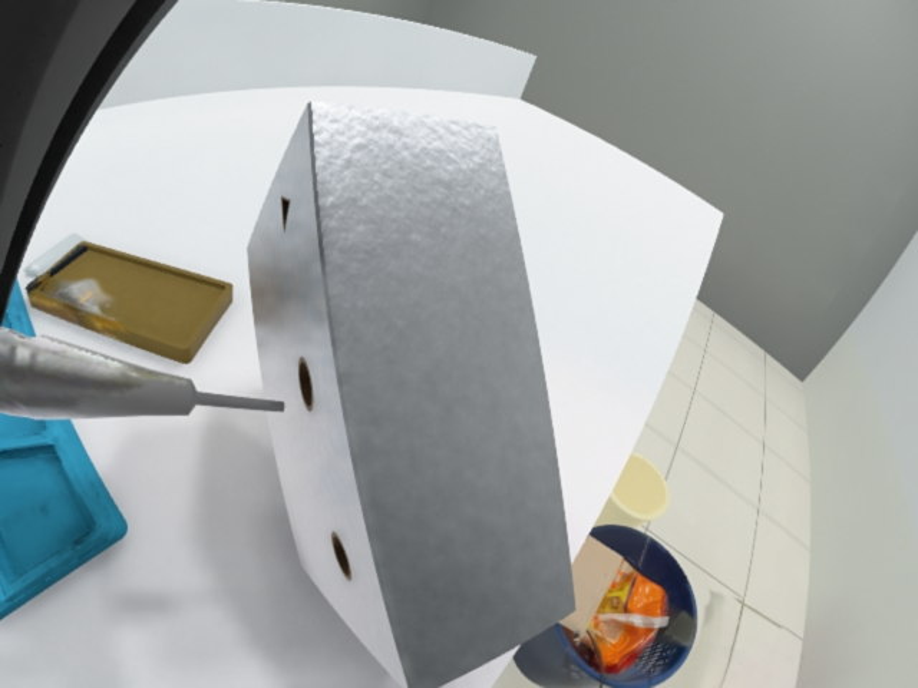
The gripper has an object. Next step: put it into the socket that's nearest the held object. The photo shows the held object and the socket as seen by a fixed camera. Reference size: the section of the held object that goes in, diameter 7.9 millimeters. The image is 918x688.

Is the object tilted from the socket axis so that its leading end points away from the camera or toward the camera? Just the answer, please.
Away
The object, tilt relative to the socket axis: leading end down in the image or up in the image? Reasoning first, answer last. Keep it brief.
Leading end at [283, 406]
50 mm back along its center line: [17, 373]
If it were straight, that would be at [30, 445]
The difference has a component of 71.4 px up in the image
At about 5.97 px/mm, that's 71.4 / 5.97 = 12.0 mm
Its tail end leans asin(12.0 / 50) = 14° that way, so its leading end points down in the image
=> Down
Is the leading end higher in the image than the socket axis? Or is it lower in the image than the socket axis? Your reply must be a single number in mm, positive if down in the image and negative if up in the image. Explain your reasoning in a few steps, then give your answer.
Leading end at [283, 406], socket at [305, 384]
Gap along the axis ≈ 4.9 mm
Pushed straight in, it lands at [307, 402]
Its miss has a component of 18.6 px down in the image
Scale that way ≈ 5.28 px/mm
Offset = 18.6 / 5.28 = 3.5 mm
=> 3.5
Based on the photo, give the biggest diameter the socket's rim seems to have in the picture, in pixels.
45
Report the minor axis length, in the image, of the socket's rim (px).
10
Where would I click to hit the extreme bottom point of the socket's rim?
[309, 406]
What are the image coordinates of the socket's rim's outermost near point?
[310, 382]
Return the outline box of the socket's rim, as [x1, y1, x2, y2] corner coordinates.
[299, 361, 311, 406]
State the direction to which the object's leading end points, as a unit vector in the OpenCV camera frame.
[0.77, 0.14, 0.63]
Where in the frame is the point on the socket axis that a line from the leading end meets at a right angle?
[280, 388]
